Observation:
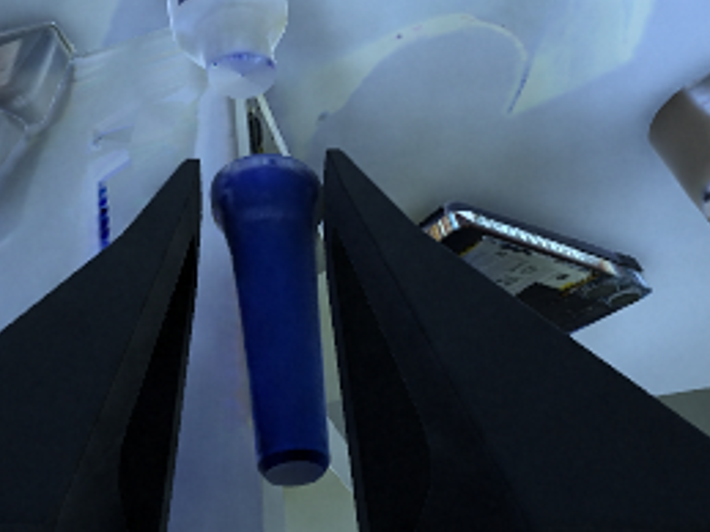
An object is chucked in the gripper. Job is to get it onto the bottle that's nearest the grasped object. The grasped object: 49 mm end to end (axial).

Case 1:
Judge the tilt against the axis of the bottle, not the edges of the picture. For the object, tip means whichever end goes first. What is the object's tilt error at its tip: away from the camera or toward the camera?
The tip is off by 6° away from the camera.
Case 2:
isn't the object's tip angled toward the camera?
no
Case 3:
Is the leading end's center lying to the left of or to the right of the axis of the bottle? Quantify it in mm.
right, 2.7 mm
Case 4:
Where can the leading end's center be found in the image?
[265, 190]
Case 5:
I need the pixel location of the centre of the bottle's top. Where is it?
[242, 75]
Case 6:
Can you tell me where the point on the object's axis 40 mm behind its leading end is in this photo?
[289, 403]
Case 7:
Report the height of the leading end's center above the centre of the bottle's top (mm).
36.5 mm
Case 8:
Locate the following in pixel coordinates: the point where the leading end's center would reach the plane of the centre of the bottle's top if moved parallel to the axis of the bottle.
[252, 71]
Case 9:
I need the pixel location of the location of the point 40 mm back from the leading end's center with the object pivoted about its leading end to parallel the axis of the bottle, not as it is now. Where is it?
[290, 414]
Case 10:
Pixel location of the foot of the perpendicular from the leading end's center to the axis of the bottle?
[252, 194]
